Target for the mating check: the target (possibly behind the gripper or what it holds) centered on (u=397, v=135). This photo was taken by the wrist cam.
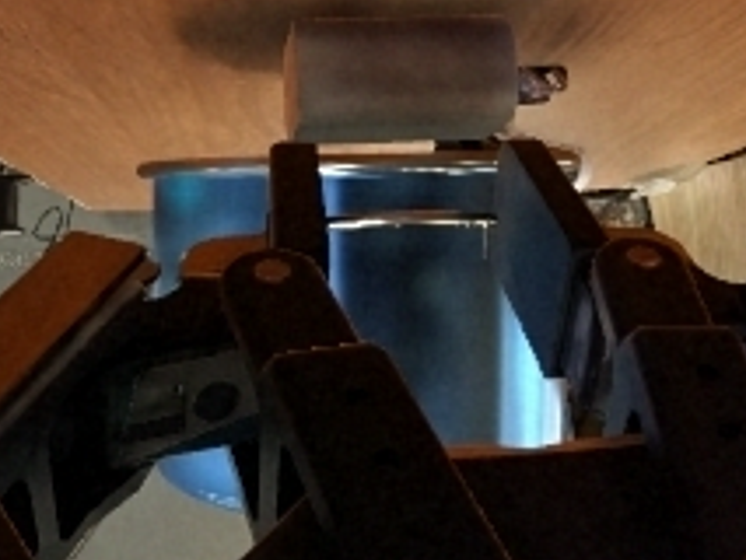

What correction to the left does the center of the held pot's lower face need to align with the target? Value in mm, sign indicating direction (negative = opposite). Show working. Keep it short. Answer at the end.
Leading end at (358, 162), target at (397, 135)
Gap along the axis ≈ 5.9 mm
Pushed straight on, it lands at (357, 135)
Its miss has a component of 39.5 px to the left
Scale that way ≈ 4.52 px/mm
Offset = 39.5 / 4.52 = 8.7 mm
Answer: -8.7
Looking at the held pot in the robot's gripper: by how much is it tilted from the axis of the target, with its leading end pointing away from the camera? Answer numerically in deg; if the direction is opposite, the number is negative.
-6
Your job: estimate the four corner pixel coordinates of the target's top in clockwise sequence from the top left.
(295, 126), (518, 118), (483, 141), (285, 148)
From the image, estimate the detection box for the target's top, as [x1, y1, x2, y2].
[285, 118, 518, 148]
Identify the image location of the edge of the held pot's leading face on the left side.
(138, 165)
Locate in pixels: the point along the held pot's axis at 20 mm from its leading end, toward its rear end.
(359, 253)
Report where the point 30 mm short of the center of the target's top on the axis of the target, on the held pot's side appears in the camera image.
(403, 270)
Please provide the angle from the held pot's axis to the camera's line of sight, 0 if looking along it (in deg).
88
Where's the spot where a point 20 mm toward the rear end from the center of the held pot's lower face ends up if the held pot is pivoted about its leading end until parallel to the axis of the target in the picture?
(362, 253)
